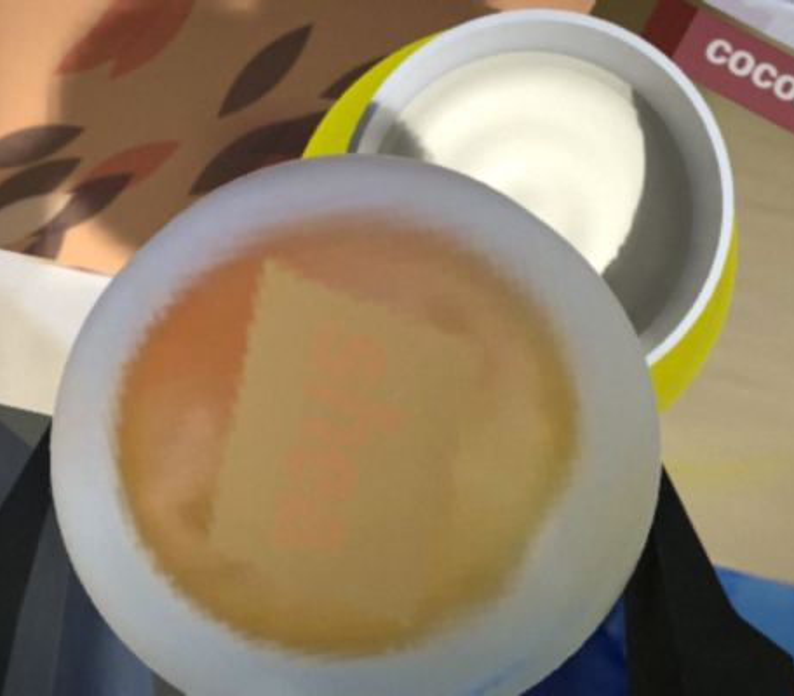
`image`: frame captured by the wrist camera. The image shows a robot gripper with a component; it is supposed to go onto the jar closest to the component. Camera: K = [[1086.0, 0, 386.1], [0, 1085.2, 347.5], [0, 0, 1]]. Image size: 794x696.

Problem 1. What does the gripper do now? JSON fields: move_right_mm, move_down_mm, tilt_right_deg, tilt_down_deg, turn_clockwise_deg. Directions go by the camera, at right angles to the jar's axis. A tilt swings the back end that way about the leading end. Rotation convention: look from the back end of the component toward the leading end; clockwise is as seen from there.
{"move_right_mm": 23.6, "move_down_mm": -30.2, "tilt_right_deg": -7, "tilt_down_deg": -11, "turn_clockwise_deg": 0}
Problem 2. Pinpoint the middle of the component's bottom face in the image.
(357, 430)
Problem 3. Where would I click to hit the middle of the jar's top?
(532, 208)
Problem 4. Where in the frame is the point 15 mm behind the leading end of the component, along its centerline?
(359, 473)
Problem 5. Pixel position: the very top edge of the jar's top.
(534, 7)
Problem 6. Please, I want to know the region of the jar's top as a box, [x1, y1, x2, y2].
[338, 10, 732, 402]
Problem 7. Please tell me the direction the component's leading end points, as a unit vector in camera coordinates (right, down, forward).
[-0.04, -0.25, 0.97]
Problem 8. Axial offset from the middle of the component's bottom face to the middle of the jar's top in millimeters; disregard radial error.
Hard to tell when looking along the axis: probably 35 to 53 mm. A side view would settle it.
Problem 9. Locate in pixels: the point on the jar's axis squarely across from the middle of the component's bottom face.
(548, 187)
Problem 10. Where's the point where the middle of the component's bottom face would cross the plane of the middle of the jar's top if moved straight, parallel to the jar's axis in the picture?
(382, 398)
